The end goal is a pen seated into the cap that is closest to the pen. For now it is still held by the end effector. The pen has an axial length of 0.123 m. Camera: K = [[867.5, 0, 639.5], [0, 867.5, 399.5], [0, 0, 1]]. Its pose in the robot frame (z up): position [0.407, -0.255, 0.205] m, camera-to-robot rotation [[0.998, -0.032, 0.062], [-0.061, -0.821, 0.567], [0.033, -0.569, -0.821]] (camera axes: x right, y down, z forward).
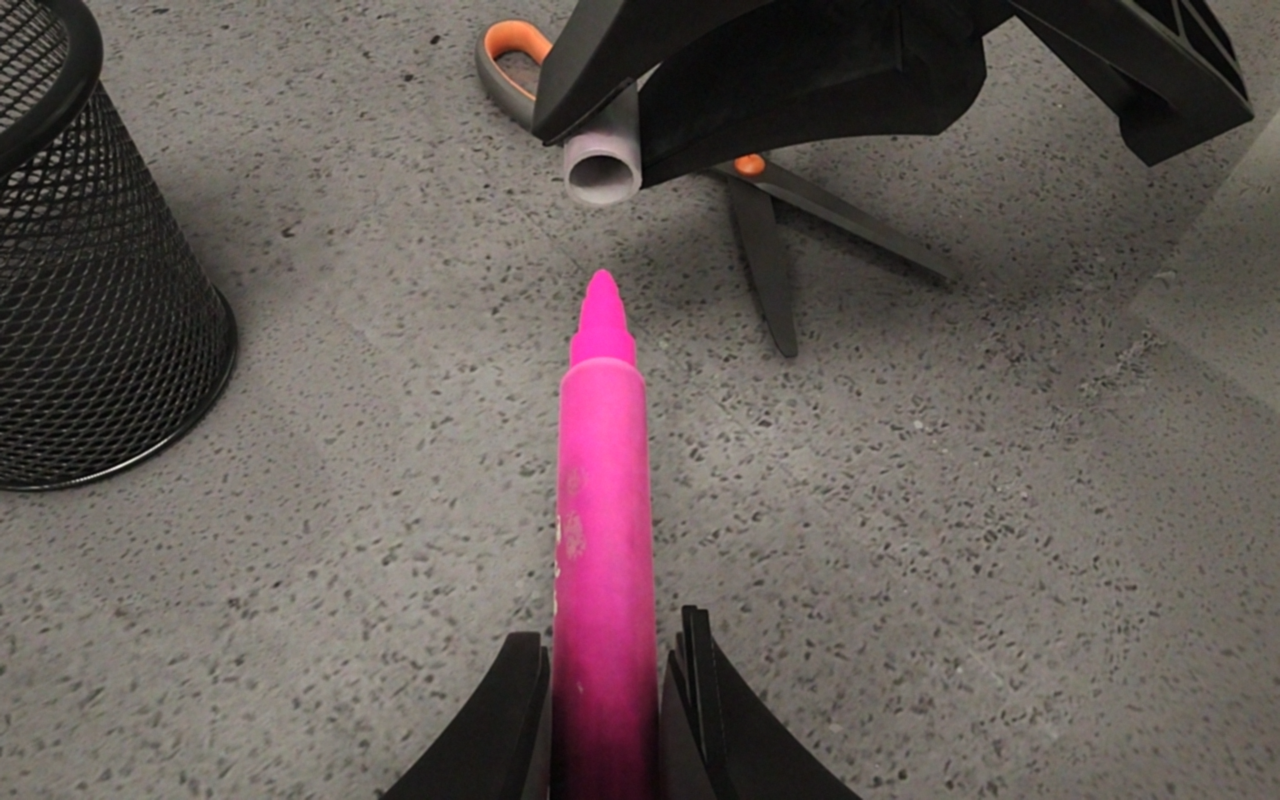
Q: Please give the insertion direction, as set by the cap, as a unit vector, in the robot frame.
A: [0.03, 1.00, 0.04]

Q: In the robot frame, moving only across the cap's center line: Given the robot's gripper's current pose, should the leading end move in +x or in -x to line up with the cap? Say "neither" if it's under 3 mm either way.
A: neither

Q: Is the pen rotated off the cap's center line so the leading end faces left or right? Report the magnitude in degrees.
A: 0°

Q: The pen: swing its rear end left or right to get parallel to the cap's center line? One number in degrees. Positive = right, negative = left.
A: 0

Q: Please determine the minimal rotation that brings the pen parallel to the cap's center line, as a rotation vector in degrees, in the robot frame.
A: [0, 0, 0]

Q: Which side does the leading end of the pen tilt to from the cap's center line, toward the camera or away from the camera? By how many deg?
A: 0°

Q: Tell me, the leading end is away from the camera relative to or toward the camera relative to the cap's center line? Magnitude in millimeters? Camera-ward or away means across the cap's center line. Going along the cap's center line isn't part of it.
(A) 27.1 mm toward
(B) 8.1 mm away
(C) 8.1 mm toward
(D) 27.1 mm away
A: B

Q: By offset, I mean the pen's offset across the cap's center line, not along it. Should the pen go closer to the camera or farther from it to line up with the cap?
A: Closer

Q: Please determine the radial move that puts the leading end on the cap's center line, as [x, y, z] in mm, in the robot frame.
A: [0.0, -0.3, 8.1]

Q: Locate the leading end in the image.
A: (602, 271)

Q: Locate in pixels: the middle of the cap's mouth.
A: (601, 179)

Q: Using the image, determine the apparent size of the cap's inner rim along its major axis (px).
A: 65 px

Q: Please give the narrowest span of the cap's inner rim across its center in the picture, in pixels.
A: 49 px

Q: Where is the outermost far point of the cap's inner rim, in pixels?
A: (601, 203)

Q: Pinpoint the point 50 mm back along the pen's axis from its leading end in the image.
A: (604, 512)

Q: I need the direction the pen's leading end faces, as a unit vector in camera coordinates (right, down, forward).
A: [-0.03, -0.85, 0.53]

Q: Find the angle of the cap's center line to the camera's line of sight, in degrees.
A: 43°

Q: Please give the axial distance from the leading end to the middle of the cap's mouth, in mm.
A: 16.1 mm

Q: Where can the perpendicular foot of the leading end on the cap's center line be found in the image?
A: (602, 242)

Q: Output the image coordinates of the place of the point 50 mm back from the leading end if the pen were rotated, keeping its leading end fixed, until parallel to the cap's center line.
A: (606, 511)

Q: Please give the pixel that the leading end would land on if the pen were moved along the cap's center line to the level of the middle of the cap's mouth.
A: (601, 210)
